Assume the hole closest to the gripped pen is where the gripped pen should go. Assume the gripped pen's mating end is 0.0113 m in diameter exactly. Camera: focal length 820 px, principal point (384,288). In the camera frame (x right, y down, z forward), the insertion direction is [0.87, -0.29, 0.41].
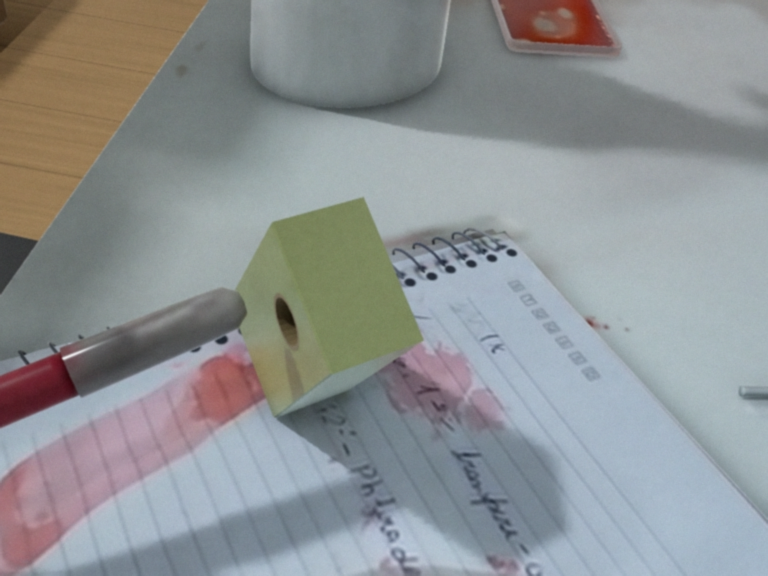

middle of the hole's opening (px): (286,322)
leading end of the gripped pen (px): (244,301)
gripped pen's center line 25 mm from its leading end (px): (140,344)
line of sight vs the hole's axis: 73°
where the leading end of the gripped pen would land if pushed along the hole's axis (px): (274,292)
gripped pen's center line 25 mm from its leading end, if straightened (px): (137,334)
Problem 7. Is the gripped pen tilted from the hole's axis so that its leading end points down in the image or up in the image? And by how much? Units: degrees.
5° up
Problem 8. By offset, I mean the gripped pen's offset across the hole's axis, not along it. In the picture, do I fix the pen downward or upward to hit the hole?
Fix it downward in the picture.
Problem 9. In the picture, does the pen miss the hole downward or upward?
It misses upward in the picture.
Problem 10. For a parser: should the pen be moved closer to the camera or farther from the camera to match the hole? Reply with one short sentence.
It should be moved closer to the camera.
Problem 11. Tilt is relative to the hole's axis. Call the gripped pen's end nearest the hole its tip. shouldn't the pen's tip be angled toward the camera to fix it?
no
